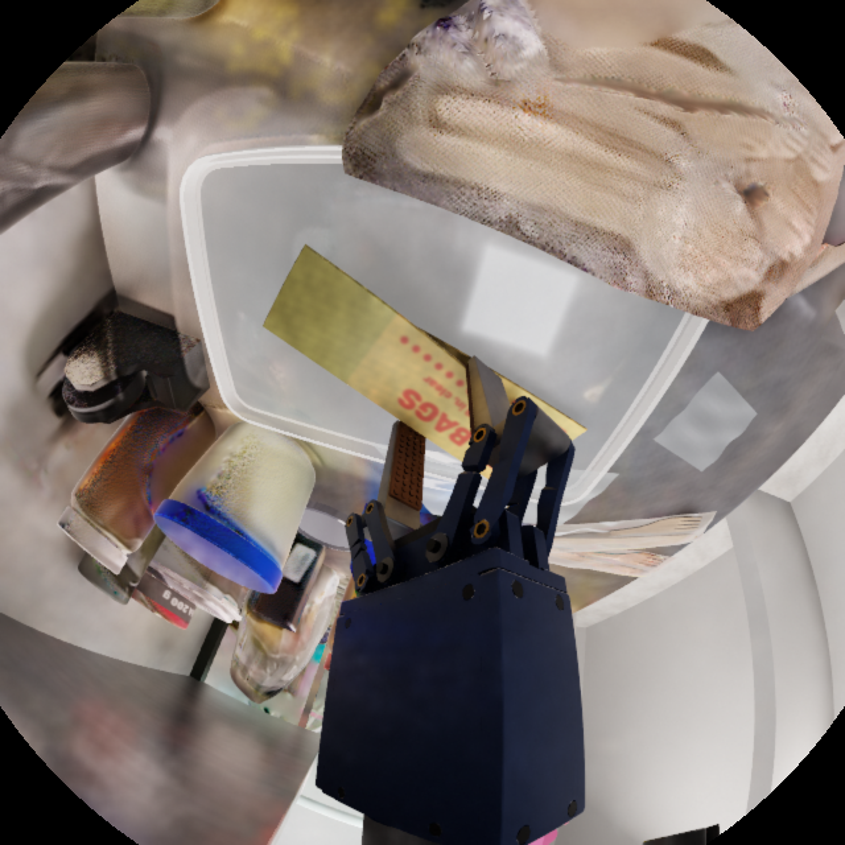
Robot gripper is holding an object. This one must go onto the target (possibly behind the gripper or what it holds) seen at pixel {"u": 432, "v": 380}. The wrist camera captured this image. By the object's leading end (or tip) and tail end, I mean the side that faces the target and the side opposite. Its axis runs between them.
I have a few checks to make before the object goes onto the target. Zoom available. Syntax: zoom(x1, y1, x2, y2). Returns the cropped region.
zoom(220, 100, 720, 600)
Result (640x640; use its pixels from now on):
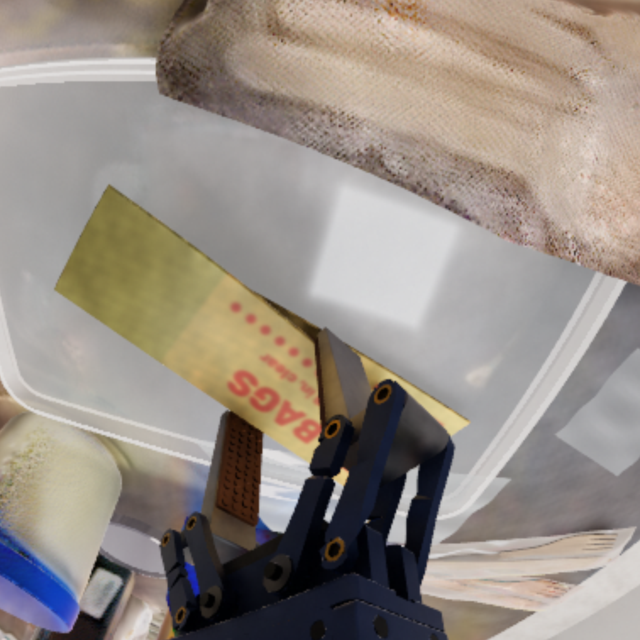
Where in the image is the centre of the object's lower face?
(267, 374)
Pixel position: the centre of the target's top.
(271, 359)
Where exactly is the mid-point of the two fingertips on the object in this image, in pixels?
(287, 384)
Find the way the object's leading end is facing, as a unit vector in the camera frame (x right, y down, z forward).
[0.06, -0.67, 0.74]
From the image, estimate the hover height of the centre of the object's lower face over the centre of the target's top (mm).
14.1 mm
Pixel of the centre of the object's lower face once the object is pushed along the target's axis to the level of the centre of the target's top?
(273, 355)
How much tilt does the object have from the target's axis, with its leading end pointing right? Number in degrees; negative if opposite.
-9
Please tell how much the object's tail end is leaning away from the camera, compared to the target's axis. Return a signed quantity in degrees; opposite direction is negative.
-4
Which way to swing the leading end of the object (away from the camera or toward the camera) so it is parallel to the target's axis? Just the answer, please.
Toward
